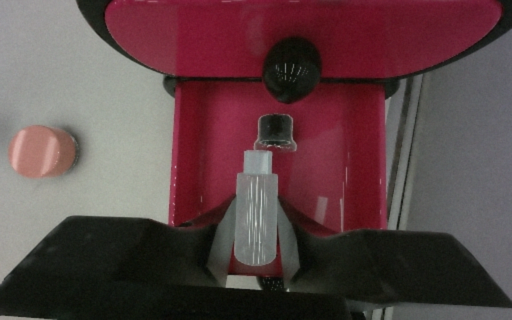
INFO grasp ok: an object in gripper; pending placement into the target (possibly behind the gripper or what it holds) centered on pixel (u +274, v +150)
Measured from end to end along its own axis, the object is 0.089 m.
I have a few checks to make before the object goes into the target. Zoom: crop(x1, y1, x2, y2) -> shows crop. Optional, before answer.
crop(200, 120, 320, 240)
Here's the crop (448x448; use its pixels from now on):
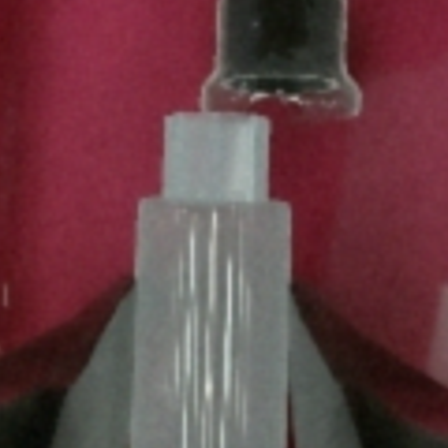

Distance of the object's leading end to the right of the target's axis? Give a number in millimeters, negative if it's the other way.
-14.8

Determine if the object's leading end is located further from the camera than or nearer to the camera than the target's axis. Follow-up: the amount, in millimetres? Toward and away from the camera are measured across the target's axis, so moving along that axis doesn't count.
Hard to tell from this view: probably between 8.0 mm nearer and 20.0 mm further. A closer look or another angle would help.

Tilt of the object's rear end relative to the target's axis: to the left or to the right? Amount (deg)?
0 deg

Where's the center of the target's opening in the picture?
(279, 112)

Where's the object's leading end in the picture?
(217, 117)

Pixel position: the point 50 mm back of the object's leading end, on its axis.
(210, 330)

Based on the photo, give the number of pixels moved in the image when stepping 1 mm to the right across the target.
4.2

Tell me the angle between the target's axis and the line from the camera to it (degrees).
83 deg

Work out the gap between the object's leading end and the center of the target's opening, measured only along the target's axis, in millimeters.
2.1 mm

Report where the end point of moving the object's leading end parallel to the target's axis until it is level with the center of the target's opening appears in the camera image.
(217, 109)
